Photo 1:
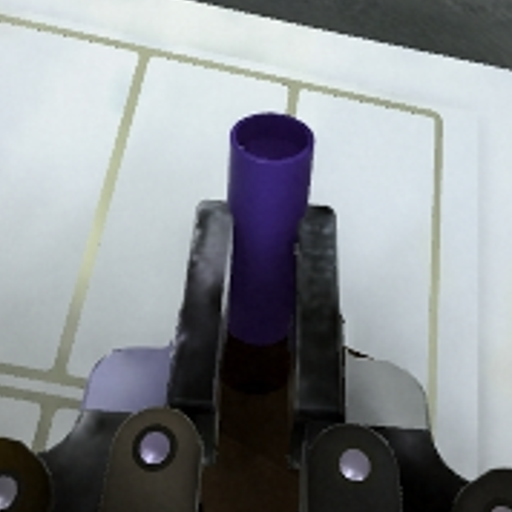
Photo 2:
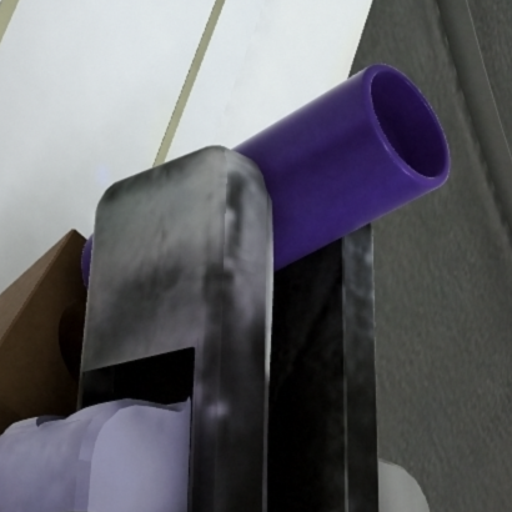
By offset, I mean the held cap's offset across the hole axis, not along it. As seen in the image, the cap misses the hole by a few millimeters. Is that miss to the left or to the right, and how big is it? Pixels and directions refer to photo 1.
To the right, 0.7 mm
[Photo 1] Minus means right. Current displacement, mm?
-0.7 mm
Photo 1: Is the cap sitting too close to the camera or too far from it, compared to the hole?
Too far
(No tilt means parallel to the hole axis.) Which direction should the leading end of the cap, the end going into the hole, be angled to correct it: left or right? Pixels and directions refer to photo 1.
right
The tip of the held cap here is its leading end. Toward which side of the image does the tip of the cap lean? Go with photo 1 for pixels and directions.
Left
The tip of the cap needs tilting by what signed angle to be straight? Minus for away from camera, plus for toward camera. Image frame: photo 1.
+8°
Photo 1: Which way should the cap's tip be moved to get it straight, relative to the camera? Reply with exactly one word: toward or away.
toward
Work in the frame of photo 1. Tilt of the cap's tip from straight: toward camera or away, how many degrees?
Away, 8°
